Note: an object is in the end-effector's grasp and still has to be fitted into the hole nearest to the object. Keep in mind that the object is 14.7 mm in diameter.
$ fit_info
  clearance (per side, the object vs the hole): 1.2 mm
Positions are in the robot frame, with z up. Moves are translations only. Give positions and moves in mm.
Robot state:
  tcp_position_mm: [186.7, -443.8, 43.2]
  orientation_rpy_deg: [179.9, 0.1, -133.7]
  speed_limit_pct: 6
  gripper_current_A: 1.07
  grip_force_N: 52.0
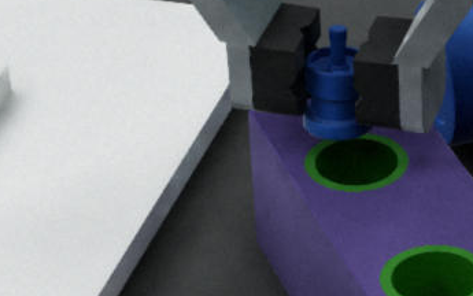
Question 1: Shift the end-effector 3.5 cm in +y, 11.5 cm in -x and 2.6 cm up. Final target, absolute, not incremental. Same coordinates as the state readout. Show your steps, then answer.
Now at [186.7, -443.8, 43.2]
Move by [-115.0, 35.0, 26.0]
x: 186.7 - 115.0 = 71.7
y: -443.8 + 35.0 = -408.8
z: 43.2 + 26.0 = 69.2
Answer: [71.7, -408.8, 69.2]
